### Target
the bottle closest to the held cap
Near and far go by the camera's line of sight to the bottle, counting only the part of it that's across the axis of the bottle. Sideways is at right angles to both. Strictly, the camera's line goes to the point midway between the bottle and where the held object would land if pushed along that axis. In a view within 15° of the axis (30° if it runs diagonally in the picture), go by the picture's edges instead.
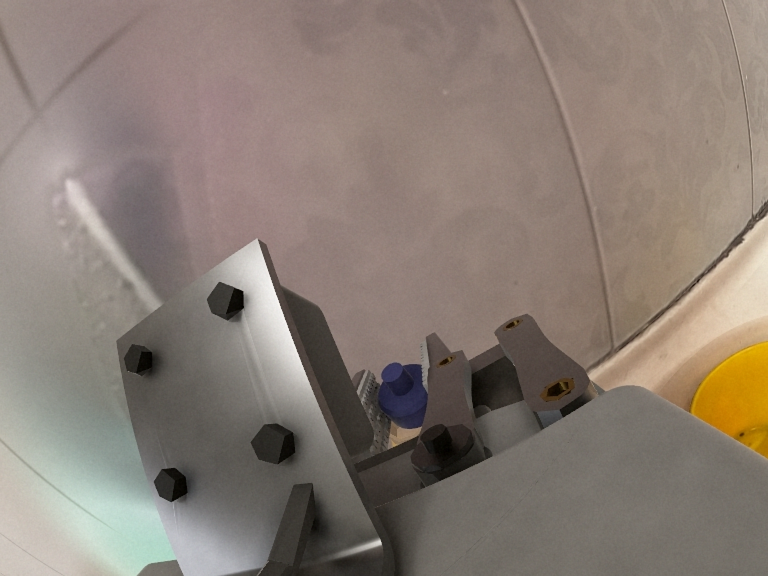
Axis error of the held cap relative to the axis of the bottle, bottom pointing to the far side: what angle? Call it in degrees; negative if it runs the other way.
4.5
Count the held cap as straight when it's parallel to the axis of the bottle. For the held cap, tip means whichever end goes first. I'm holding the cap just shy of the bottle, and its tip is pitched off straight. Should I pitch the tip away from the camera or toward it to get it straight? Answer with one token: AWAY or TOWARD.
TOWARD
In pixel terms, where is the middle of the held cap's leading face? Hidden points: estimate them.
x=416, y=402
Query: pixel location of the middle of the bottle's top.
x=406, y=422
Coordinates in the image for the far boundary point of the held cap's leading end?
x=402, y=385
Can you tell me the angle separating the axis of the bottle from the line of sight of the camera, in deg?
44.1 degrees
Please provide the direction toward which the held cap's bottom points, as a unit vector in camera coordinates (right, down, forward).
[0.47, 0.71, 0.53]
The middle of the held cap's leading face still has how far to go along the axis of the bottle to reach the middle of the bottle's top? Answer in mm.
9 mm
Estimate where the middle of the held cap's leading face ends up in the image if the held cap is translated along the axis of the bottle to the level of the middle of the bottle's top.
x=424, y=413
